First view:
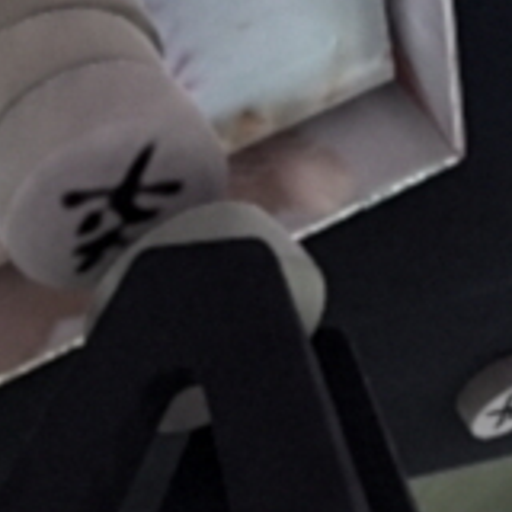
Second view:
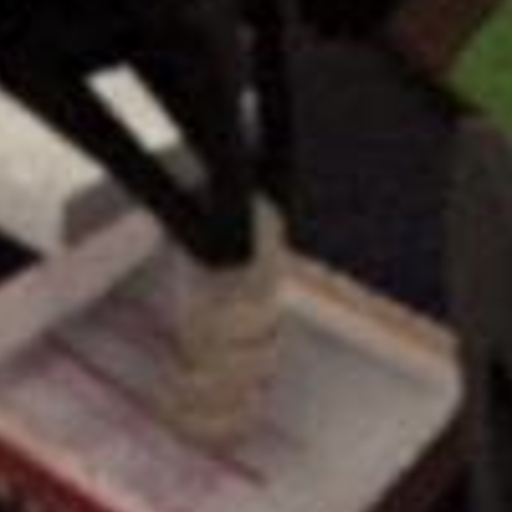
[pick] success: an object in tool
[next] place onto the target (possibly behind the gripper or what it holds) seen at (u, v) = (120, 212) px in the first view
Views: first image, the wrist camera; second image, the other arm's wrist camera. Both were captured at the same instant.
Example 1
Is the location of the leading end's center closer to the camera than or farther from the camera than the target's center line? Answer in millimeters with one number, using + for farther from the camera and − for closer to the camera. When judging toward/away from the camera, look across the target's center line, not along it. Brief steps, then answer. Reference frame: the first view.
The first view: leading end at (180,289), target at (120,212)
The second view: leading end at (225,247), target at (238,246)
Let g be the gap along the axis, d the offset away from the first view's camera, and s the offset to the right in the first view
s ≈ 2.2 mm
In the first view it looks 10.8 mm out along the axis: 0.76 g + 0.65 d - 0.01 s = 10.8
In the second view it looks -1.0 mm out along the axis: 0.87 g - 0.44 d - 0.23 s = -1.0
Solving: g = 4.9 mm, d = 10.9 mm
Answer: 10.9
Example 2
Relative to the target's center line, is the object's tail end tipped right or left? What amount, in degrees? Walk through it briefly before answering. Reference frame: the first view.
Leading end at (180,289)
10 mm back along its center line: (228,348)
If it were straight, that would be at (213,355)
The difference has a component of 16.8 px right
At about 9.12 px/mm, that's 16.8 / 9.12 = 1.8 mm
Its tail end leans asin(1.8 / 10) = 10° that way, so its leading end points left
Answer: right, 10°
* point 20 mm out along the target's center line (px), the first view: (188,351)
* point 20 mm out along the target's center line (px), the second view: (247,177)
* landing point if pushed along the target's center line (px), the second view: (223,265)
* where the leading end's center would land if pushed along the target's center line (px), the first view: (165,258)
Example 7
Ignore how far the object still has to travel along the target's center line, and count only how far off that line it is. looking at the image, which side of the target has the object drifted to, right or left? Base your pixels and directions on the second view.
left
